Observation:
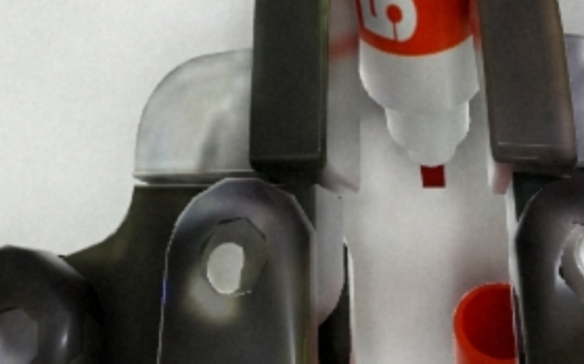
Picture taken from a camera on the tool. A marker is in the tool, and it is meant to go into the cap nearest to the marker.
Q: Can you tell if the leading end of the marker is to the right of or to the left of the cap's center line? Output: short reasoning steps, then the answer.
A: Leading end at [434, 178], cap at [502, 322]
Gap along the axis ≈ 25.8 mm
Pushed straight in, it lands at [454, 312]
Its miss has a component of 45.7 px left
Scale that way ≈ 6.61 px/mm
Offset = 45.7 / 6.61 = 6.9 mm
Final answer: left
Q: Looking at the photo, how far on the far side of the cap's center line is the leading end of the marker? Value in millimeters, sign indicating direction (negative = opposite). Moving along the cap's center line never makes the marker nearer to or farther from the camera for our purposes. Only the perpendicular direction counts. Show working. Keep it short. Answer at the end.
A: Leading end at [434, 178], cap at [502, 322]
Gap along the axis ≈ 25.8 mm
Pushed straight in, it lands at [454, 312]
Its miss has a component of 13.0 px to the far side
Scale that way ≈ 5.83 px/mm
Offset = 13.0 / 5.83 = 2.2 mm
Final answer: +2.2
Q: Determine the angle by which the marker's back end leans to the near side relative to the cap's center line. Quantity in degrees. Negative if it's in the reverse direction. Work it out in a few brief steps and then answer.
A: If it were straight, the marker would be seen about 48° from end-on
It's seen about 39° from end-on
Its back end leans 48 - 39 = 9° to the near side, so its leading end points to the far side
Final answer: +9
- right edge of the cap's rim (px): [542, 319]
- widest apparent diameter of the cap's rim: 82 px
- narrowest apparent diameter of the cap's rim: 70 px
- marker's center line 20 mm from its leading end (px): [422, 77]
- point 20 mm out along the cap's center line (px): [488, 218]
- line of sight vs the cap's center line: 40°
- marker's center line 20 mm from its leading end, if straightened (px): [415, 61]
